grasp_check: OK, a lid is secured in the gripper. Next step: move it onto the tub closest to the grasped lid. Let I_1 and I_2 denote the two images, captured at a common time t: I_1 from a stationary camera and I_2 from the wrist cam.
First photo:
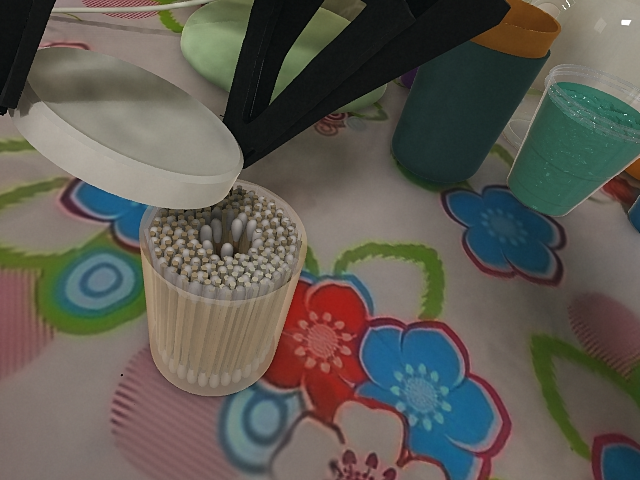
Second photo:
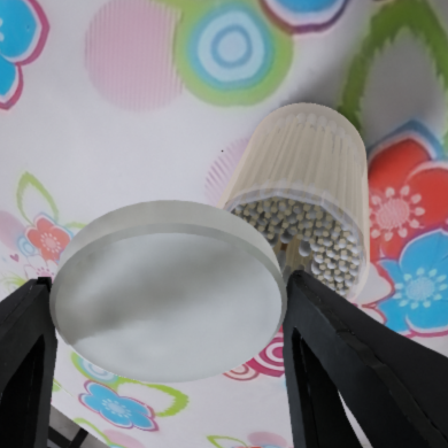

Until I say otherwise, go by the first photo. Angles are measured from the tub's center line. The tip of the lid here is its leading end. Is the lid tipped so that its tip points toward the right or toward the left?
Its tip points toward the left.
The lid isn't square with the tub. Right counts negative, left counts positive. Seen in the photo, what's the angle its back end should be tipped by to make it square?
22°
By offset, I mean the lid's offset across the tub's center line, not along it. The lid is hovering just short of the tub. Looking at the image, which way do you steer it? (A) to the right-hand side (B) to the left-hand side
A
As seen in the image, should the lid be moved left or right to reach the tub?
Right
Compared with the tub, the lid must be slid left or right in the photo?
Right
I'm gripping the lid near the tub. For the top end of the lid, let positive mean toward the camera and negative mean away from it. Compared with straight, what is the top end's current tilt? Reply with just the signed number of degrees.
-8
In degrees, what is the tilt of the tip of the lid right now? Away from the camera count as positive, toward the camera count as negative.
-8°
